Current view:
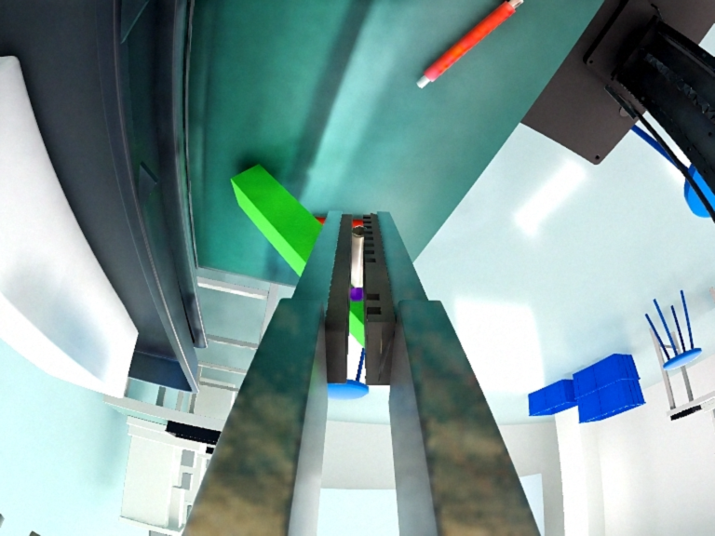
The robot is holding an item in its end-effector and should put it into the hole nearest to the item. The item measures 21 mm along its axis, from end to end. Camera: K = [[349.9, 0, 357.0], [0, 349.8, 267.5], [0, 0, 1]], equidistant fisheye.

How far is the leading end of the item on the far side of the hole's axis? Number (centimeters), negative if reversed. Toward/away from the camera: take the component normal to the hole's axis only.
-0.47
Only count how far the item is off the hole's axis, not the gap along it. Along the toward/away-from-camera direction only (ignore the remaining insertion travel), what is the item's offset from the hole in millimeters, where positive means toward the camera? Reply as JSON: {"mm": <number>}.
{"mm": 4.7}
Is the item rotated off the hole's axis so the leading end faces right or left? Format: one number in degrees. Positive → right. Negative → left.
0
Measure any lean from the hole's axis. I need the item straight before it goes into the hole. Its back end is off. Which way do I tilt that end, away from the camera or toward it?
Toward the camera.
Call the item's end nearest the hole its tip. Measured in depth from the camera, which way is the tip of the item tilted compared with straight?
Toward the camera
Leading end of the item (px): (358, 282)
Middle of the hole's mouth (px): (356, 293)
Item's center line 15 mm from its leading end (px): (359, 247)
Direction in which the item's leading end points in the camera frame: [-0.01, 0.61, 0.79]
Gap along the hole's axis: 1.45 cm
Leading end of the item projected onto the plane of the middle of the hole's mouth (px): (357, 306)
